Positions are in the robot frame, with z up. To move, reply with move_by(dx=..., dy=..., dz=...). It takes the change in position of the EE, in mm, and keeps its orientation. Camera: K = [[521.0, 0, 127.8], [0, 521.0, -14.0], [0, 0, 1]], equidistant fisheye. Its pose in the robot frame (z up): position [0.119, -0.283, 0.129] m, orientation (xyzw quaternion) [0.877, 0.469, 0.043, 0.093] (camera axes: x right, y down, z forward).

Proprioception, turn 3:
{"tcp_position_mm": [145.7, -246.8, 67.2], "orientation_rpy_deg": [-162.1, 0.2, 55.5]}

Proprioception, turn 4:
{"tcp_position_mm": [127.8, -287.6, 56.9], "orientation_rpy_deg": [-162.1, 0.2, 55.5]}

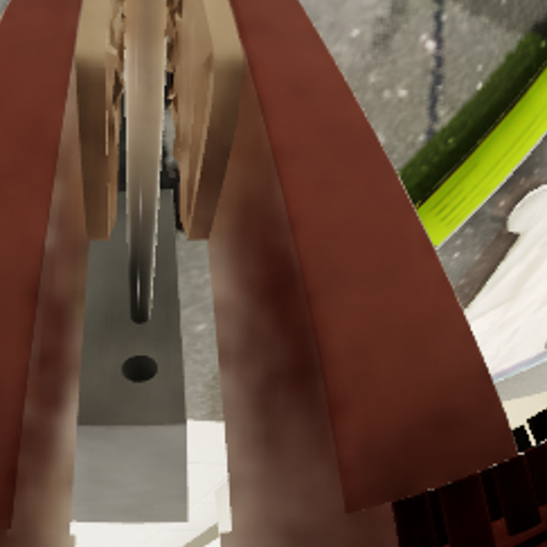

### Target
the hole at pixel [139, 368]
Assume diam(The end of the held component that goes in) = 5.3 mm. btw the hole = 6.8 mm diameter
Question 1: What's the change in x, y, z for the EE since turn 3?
[-17.9, -40.8, -10.3]

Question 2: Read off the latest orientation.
[-162.1, 0.2, 55.5]

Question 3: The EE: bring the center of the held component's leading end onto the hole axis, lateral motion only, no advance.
move_by(dx=-0.2, dy=-0.4, dz=9.2)
